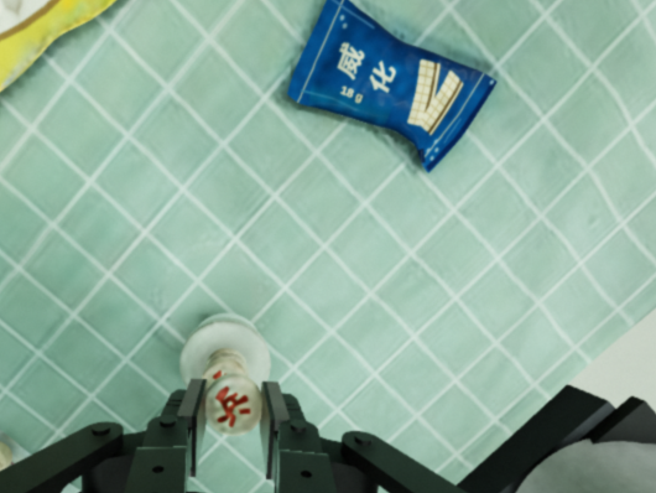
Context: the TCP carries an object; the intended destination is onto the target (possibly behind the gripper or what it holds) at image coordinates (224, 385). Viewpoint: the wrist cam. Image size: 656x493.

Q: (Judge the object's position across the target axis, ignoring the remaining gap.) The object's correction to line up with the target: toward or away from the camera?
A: Away
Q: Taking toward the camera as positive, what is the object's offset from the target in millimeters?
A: 5.0 mm
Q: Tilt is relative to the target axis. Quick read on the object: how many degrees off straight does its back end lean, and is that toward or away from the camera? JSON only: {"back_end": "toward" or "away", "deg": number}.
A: {"back_end": "toward", "deg": 8.2}
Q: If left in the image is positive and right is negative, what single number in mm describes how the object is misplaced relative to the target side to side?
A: -4.6 mm
